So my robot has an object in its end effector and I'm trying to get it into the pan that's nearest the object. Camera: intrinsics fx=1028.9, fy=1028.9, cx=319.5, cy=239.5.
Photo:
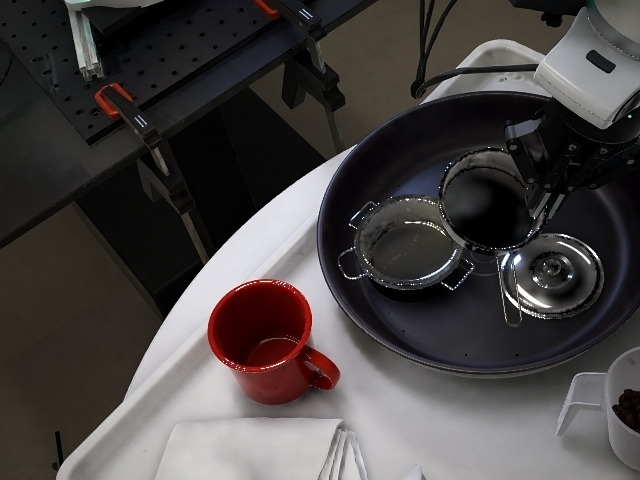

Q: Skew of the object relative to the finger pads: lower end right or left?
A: Right
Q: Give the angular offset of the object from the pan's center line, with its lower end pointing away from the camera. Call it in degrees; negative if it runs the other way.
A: 13
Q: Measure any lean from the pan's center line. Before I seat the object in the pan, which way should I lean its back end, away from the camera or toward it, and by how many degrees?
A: Away from the camera, by 13 degrees.
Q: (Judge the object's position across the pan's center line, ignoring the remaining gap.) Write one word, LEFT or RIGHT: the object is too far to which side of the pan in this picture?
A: RIGHT
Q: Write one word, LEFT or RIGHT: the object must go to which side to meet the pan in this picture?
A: LEFT
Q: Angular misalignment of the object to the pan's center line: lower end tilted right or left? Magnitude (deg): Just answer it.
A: Left, 15°
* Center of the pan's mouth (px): (486, 219)
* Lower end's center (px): (487, 209)
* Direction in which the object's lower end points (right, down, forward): [-0.09, 0.36, 0.93]
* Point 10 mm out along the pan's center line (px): (485, 212)
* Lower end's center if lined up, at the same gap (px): (485, 207)
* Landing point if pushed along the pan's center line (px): (488, 221)
